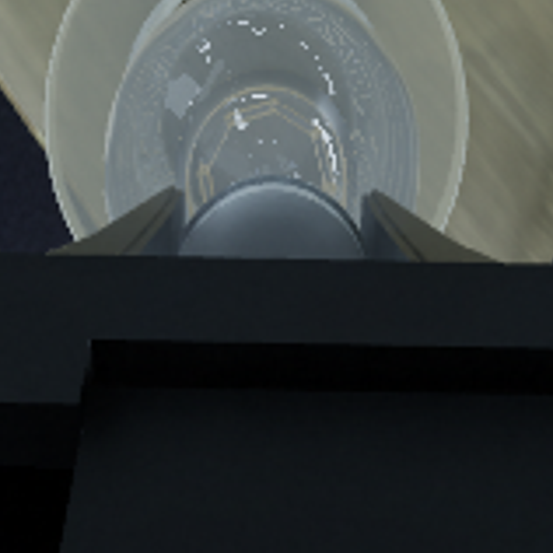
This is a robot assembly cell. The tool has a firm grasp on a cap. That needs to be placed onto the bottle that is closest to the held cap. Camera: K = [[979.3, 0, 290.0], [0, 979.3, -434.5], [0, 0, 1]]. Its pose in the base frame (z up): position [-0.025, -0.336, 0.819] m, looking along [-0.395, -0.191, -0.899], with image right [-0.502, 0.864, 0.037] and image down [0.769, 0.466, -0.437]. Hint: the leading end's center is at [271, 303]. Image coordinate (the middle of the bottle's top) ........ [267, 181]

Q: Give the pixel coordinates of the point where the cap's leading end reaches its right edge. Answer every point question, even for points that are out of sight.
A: [379, 302]
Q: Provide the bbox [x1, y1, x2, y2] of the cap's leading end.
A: [162, 175, 379, 445]
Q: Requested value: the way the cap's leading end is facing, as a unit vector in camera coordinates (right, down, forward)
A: [-0.01, 0.49, 0.87]
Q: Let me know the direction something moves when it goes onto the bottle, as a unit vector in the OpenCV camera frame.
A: [-0.04, 0.44, 0.90]
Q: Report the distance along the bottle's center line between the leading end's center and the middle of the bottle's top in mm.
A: Can't tell exactly from nearly end-on: about 12 to 31 mm. A side view would help.
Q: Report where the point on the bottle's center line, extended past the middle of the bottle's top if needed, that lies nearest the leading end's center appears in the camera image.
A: [269, 199]
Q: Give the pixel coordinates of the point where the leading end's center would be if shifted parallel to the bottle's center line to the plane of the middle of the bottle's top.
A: [268, 271]
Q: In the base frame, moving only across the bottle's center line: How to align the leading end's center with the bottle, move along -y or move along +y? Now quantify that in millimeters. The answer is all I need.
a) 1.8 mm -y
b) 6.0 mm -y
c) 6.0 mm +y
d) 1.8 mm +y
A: b
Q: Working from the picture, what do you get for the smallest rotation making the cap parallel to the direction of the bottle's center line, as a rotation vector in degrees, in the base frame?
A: [-3, 2, 0]
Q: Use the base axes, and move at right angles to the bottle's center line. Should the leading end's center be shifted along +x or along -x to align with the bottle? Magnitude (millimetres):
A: -x, 9.8 mm
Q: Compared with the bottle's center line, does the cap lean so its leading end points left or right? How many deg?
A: Can't tell exactly from this view: probably between 19 deg left and 16 deg right. I'd look again from closer, or from another side.
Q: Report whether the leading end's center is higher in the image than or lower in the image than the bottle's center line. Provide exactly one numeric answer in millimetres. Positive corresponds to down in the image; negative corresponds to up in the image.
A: 11.5
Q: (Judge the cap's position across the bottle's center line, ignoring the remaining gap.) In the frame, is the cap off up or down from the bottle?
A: down
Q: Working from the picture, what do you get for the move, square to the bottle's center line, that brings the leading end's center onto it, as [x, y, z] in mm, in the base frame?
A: [-9.8, -6.0, 0.0]
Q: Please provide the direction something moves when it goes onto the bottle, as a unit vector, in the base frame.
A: [0.00, 0.00, -1.00]
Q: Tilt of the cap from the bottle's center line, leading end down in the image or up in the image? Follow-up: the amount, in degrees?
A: Can't tell exactly from this view: somewhere between 10 deg up and 25 deg down. A closer look or another angle would help.
